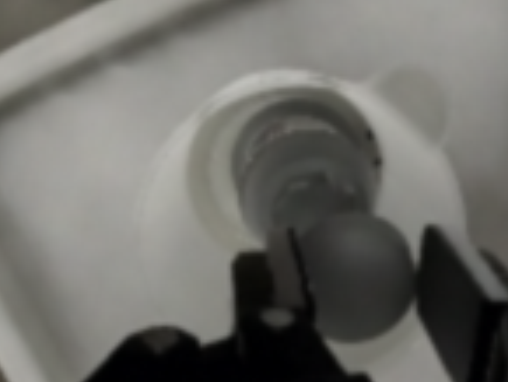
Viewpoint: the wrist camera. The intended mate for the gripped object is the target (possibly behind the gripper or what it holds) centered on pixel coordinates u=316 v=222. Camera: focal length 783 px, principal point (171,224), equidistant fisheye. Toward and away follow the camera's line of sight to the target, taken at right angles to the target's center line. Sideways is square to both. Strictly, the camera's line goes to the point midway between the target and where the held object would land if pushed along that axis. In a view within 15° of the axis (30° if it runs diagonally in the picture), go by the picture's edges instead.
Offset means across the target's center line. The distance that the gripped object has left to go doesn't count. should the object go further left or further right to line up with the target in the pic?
further left
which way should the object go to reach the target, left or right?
left
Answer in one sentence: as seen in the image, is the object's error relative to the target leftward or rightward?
Its error is rightward.
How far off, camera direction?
6 mm too far from the camera.
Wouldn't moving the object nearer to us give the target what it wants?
Yes
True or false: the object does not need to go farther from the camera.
True
